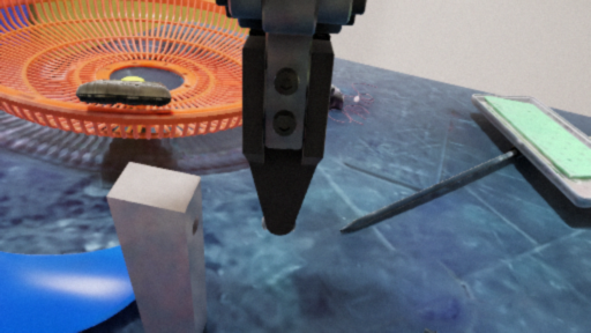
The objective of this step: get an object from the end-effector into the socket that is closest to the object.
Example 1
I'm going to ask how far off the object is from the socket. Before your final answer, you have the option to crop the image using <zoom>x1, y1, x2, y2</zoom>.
<zoom>130, 140, 310, 320</zoom>
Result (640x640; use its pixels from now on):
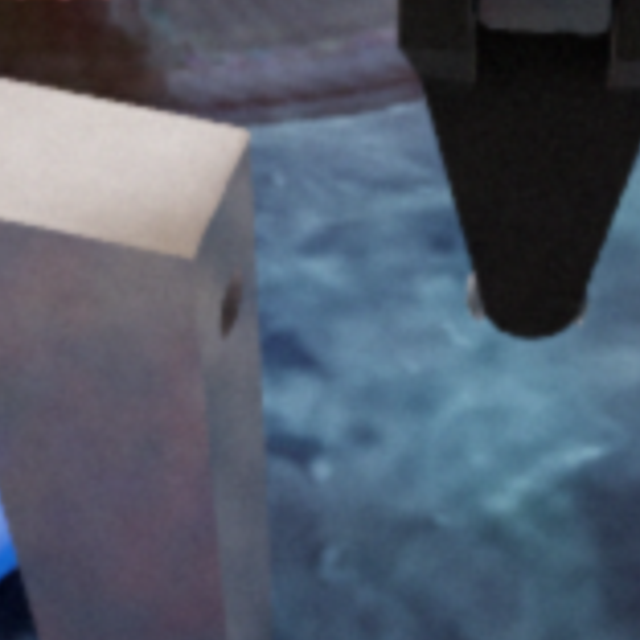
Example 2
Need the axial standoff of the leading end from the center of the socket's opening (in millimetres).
22 mm
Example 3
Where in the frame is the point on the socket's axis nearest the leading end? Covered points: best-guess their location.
(460, 349)
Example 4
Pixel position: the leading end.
(468, 280)
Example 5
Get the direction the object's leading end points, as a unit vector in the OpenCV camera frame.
[-0.97, -0.23, 0.02]
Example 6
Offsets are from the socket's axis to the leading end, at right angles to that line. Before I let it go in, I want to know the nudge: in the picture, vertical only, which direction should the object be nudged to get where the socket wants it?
Down
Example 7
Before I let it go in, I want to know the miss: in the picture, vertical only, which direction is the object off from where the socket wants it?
Up
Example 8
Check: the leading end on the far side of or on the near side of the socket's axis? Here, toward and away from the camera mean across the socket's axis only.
Near side
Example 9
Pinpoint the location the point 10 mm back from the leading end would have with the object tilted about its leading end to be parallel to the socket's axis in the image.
(579, 303)
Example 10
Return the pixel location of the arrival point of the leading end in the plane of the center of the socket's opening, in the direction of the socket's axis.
(226, 230)
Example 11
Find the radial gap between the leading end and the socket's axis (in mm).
11 mm
